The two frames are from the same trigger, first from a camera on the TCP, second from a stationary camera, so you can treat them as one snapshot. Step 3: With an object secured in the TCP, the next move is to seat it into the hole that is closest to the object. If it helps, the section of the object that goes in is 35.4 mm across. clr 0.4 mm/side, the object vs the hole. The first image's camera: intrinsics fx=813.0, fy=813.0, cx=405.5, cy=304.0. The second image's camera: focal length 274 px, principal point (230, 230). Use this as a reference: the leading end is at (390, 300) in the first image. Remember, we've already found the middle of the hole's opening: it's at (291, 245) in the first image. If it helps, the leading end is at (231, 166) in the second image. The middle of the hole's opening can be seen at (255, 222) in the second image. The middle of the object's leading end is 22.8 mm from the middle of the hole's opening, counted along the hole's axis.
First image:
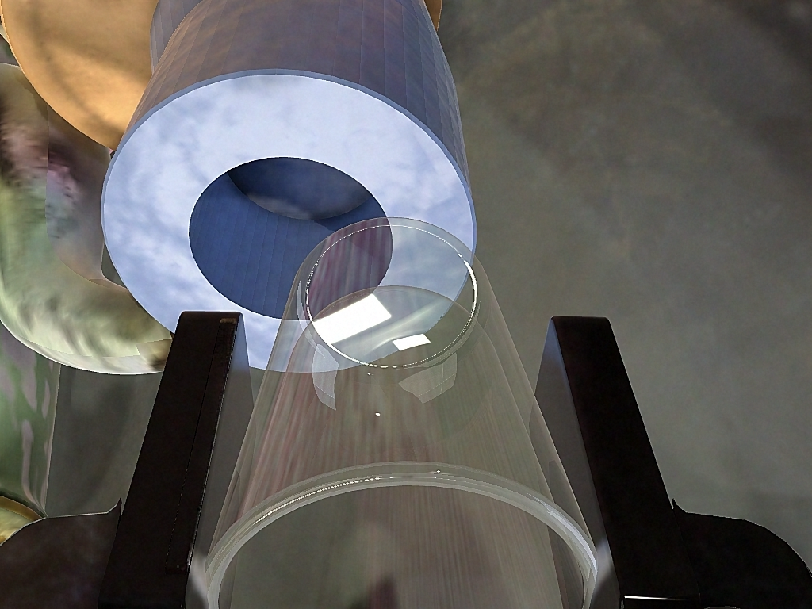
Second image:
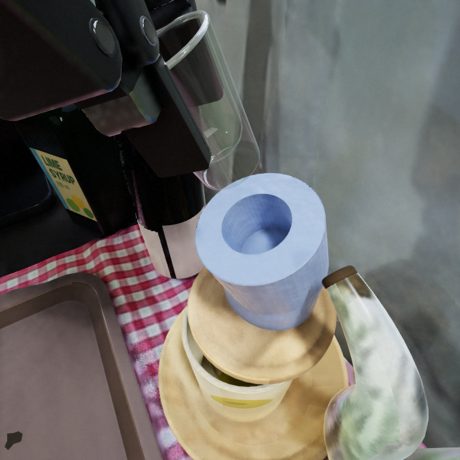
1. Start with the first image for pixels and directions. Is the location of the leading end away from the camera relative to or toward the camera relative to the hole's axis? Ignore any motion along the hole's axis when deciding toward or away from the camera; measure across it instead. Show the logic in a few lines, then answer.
The first image: leading end at (390, 300), hole at (291, 245)
The second image: leading end at (231, 166), hole at (255, 222)
Let g be the gap along the axis, d the offset away from the first image's camera, and s the offset to the right in the first image
s ≈ 16.9 mm
In the first image it looks 6.1 mm out along the axis: 0.6 g + 0.79 d - 0.08 s = 6.1
In the second image it looks 28.6 mm out along the axis: 0.6 g - 0.35 d + 0.72 s = 28.6
Solving: g = 22.8 mm, d = -7.9 mm
Answer: Toward
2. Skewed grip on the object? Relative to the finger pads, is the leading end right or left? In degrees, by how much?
0°
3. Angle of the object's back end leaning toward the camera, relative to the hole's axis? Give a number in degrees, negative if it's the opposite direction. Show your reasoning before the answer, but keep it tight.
Leading end at (390, 300)
50 mm back along its center line: (400, 565)
If it were straight, that would be at (394, 605)
The difference has a component of 36.1 px toward the camera
At about 5.16 px/mm, that's 36.1 / 5.16 = 7.0 mm
Its back end leans asin(7.0 / 50) = 8° that way, so its leading end points away from the camera
Answer: 8
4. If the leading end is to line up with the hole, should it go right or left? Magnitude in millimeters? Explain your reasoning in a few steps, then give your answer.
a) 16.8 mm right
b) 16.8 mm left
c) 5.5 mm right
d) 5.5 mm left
Leading end at (390, 300), hole at (291, 245)
Gap along the axis ≈ 22.8 mm
Pushed straight in, it lands at (389, 215)
Its miss has a component of 95.8 px right
Scale that way ≈ 5.69 px/mm
Offset = 95.8 / 5.69 = 16.8 mm
Answer: b
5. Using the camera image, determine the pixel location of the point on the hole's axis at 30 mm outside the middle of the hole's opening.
(275, 364)
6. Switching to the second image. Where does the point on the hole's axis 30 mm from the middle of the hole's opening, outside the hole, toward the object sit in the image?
(237, 182)
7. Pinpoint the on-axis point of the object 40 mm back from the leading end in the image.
(183, 92)
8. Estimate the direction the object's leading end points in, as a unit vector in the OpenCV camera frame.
[0.44, 0.51, 0.73]
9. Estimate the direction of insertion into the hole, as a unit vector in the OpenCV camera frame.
[0.32, 0.53, 0.79]
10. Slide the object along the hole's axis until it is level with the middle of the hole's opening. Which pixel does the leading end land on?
(244, 196)
